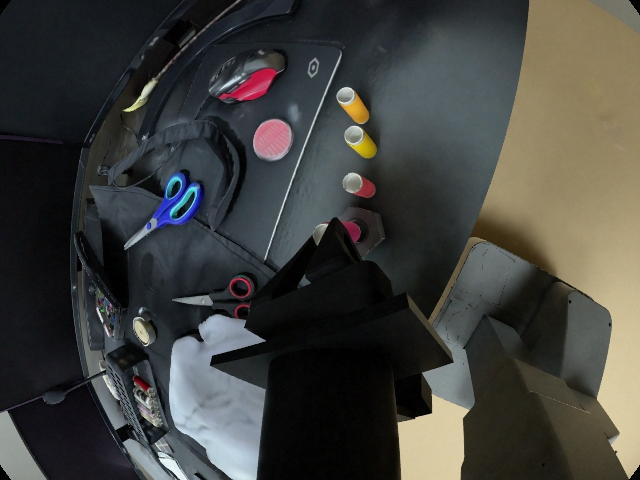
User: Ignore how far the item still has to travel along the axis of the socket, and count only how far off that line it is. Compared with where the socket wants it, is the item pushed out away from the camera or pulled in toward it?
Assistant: Pulled in
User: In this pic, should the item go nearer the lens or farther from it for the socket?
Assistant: Farther
